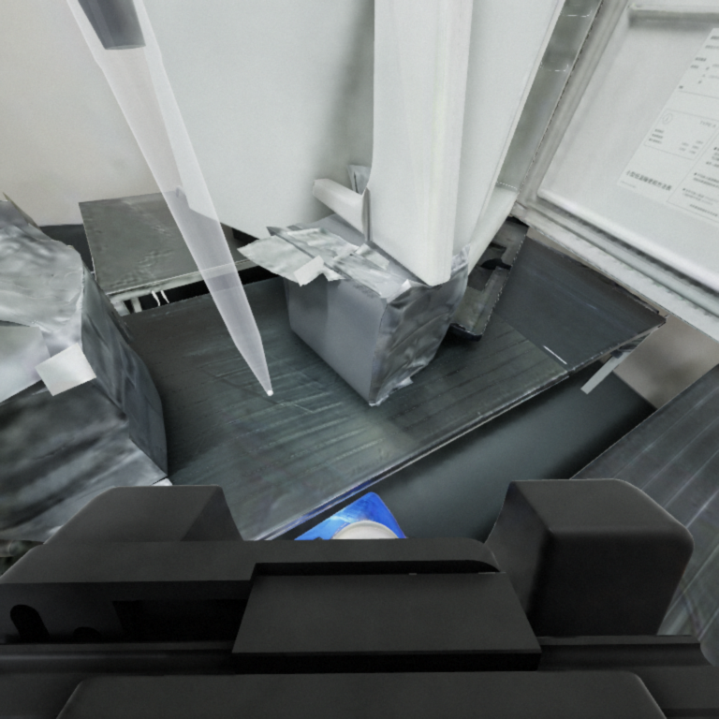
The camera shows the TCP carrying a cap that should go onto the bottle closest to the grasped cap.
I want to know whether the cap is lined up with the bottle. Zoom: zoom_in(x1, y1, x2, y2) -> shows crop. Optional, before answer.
zoom_in(220, 509, 430, 719)
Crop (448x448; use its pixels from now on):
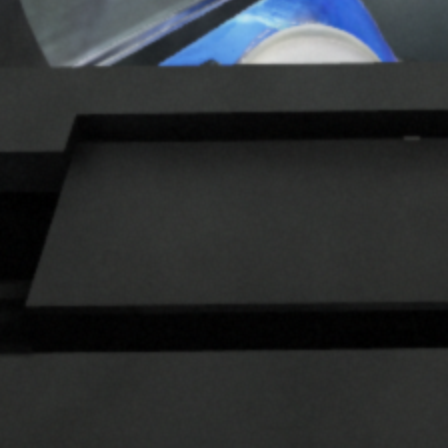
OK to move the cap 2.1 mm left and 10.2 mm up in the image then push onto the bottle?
Not yet. Tilt the cap's upper end 5 deg right and 19 deg up in the image, pivoting on its leading end. Then make that move, and push it straight on.
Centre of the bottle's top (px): [297, 89]
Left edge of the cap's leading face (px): [221, 123]
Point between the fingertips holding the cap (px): [305, 76]
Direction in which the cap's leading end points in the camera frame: [0.01, 0.40, 0.92]
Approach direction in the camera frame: [-0.08, 0.67, 0.74]
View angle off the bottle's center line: 12 deg
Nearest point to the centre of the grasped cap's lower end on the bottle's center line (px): [303, 74]
